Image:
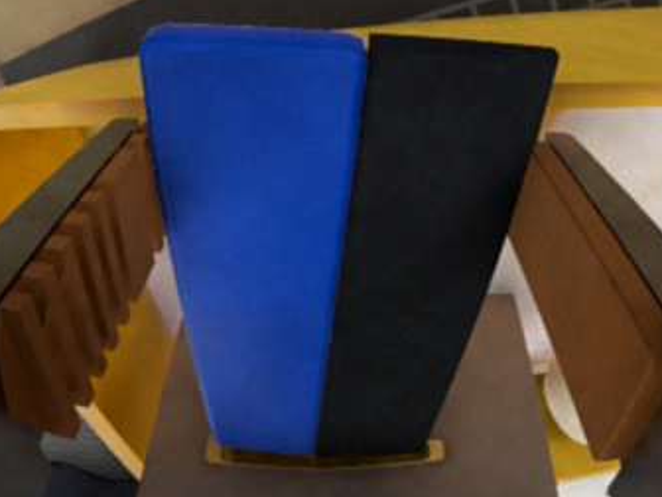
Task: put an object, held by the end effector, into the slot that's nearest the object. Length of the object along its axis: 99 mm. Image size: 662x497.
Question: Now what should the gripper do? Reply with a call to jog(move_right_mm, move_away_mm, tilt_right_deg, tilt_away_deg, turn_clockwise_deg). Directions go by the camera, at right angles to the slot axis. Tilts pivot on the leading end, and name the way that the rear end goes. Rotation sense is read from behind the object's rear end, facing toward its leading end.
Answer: jog(0.9, 0.0, -4, 1, 0)

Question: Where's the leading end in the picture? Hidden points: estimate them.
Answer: (320, 447)

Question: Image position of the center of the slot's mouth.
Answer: (324, 455)

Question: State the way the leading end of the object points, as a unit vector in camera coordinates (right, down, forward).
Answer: [-0.07, 0.82, 0.57]

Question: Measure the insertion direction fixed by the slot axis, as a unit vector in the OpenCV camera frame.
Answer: [0.00, 0.83, 0.56]

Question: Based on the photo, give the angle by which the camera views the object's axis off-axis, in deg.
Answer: 24

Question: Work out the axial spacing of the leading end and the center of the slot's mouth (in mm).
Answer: 4.4

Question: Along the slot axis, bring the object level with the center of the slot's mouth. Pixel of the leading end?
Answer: (321, 455)

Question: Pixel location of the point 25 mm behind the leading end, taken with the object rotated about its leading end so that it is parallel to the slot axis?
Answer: (318, 395)
